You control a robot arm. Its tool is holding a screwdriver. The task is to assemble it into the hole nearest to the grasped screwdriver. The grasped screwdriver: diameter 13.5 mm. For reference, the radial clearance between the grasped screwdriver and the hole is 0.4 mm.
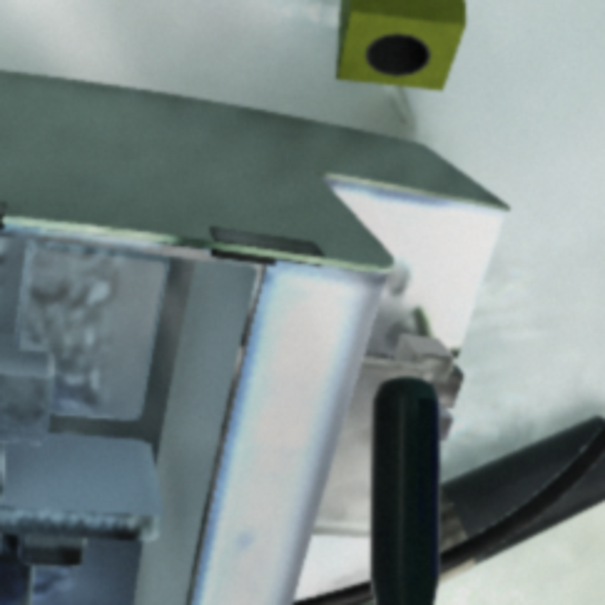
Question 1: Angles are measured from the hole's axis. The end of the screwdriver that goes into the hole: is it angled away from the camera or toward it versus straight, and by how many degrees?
Toward the camera, 10°
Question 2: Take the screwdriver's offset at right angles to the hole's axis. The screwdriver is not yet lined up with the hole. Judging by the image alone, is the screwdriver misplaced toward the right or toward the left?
Toward the right
